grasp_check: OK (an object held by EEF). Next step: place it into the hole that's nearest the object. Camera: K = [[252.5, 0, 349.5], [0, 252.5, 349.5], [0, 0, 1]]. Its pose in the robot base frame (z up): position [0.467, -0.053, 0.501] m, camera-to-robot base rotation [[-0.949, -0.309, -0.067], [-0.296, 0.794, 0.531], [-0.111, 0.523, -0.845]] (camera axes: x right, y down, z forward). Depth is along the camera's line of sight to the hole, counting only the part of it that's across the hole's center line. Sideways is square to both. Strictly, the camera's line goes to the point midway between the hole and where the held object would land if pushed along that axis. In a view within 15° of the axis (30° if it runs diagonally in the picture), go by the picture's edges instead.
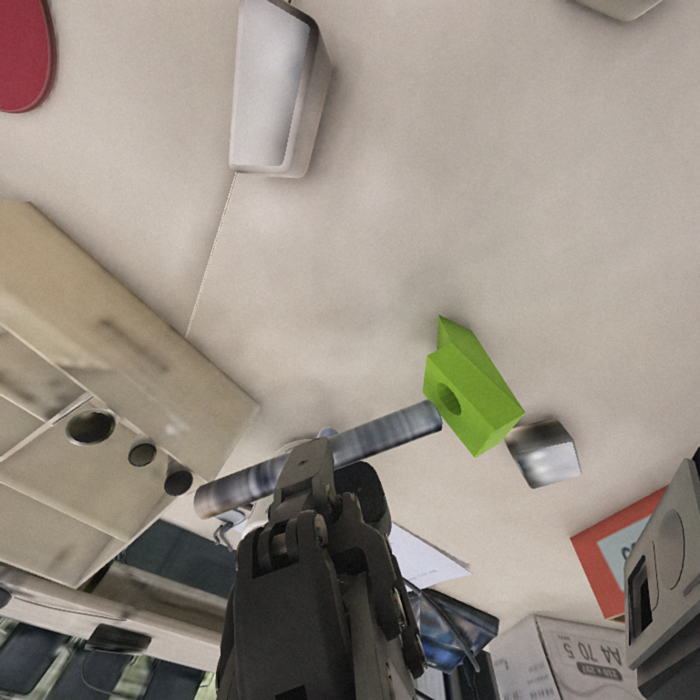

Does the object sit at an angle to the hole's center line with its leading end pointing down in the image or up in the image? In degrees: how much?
Down, 7.6 deg

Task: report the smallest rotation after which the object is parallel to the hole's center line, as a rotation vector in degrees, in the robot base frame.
[4, -7, 1]

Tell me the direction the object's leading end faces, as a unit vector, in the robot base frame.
[-0.79, -0.53, -0.32]

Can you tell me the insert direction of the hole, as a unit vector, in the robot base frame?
[-0.72, -0.52, -0.46]

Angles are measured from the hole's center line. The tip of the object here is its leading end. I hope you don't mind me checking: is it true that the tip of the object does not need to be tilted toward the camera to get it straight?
Yes

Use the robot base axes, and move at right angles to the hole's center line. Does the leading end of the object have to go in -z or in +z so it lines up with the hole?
+z

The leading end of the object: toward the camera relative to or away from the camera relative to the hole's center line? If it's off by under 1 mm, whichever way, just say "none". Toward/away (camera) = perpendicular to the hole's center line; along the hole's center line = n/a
Away

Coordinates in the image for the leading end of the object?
(436, 413)

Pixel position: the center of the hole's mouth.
(448, 398)

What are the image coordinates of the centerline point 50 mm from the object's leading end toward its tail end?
(356, 443)

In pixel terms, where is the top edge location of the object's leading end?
(429, 399)

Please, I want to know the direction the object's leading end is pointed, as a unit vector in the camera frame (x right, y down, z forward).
[0.94, -0.34, 0.04]

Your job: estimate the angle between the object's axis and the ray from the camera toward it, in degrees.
75.2 deg

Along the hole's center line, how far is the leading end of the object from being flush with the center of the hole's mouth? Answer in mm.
5.6 mm

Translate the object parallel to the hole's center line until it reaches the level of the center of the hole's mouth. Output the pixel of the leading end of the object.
(444, 409)

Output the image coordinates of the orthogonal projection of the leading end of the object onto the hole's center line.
(439, 403)
